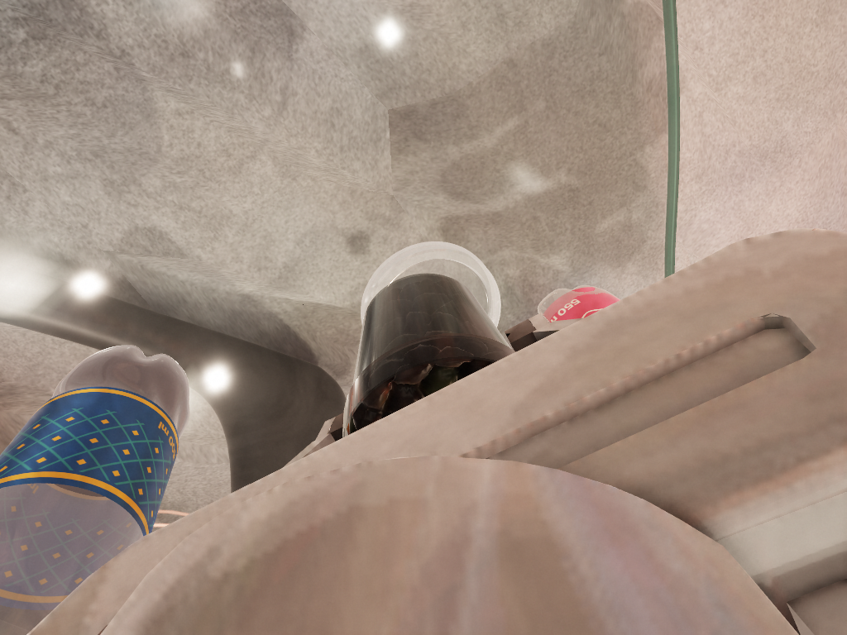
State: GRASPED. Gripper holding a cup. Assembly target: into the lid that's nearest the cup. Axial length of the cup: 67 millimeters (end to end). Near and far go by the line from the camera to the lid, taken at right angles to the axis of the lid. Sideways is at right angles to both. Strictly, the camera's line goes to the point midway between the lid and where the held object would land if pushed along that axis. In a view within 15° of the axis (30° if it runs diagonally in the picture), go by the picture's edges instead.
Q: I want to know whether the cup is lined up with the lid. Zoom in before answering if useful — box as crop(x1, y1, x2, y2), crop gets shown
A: crop(220, 170, 550, 500)
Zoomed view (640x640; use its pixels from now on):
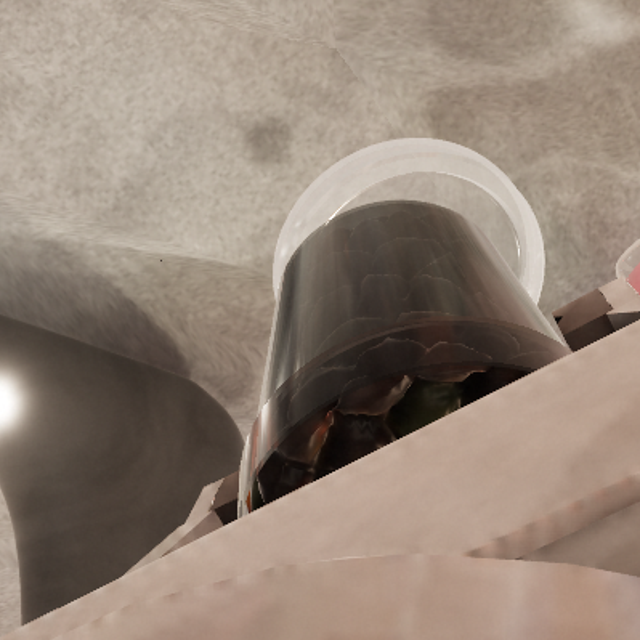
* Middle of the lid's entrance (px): [417, 285]
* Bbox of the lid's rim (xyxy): [300, 171, 528, 388]
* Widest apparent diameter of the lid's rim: 237 px
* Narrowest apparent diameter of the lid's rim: 207 px
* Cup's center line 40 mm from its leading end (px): [419, 416]
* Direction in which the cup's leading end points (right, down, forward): [-0.13, -0.53, 0.84]
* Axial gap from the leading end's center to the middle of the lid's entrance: 24 mm
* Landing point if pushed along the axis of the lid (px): [368, 257]
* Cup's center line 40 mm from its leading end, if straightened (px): [444, 391]

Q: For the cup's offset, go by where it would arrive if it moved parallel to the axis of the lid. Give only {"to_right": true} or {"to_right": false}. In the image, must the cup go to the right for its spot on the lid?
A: {"to_right": true}

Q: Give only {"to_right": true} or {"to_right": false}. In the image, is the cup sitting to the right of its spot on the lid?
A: {"to_right": false}

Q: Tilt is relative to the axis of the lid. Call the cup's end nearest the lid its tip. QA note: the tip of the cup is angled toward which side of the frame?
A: Right

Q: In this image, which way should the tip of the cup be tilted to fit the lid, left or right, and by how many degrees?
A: Left, 9.3 degrees

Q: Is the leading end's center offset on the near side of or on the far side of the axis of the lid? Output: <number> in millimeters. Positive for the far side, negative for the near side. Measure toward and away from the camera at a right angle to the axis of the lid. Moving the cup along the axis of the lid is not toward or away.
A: -14

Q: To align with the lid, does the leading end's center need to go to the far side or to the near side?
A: Far side

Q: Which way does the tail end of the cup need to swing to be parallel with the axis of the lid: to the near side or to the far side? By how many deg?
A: Near side, 3.4 deg

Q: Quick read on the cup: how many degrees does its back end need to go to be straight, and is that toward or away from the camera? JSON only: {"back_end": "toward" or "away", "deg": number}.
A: {"back_end": "toward", "deg": 3.4}
